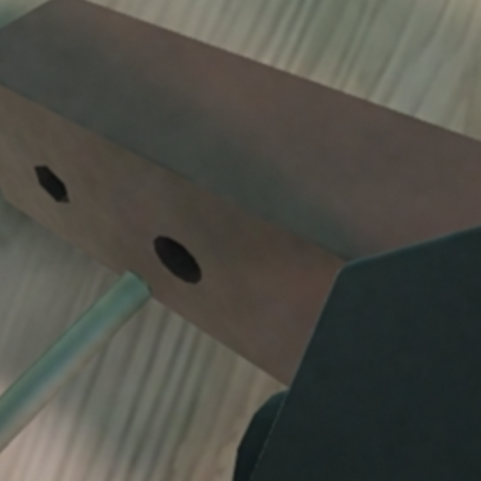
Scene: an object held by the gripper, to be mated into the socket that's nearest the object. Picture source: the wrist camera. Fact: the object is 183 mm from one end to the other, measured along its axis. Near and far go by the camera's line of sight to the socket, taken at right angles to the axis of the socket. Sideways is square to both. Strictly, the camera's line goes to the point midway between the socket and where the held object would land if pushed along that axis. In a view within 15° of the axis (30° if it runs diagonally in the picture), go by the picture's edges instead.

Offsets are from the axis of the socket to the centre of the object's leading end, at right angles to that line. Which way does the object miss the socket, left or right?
left
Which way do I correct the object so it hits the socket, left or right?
right
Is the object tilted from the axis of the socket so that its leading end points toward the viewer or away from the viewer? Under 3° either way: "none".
toward
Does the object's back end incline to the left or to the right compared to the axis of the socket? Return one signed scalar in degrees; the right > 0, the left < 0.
0
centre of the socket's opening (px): (177, 260)
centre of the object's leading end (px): (141, 280)
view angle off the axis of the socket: 64°
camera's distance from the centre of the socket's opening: 11.3 cm
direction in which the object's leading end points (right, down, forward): [0.69, -0.64, 0.33]
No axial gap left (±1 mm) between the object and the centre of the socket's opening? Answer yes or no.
no
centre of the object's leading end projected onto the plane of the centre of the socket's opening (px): (170, 251)
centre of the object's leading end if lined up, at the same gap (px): (149, 289)
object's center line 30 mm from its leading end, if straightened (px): (8, 417)
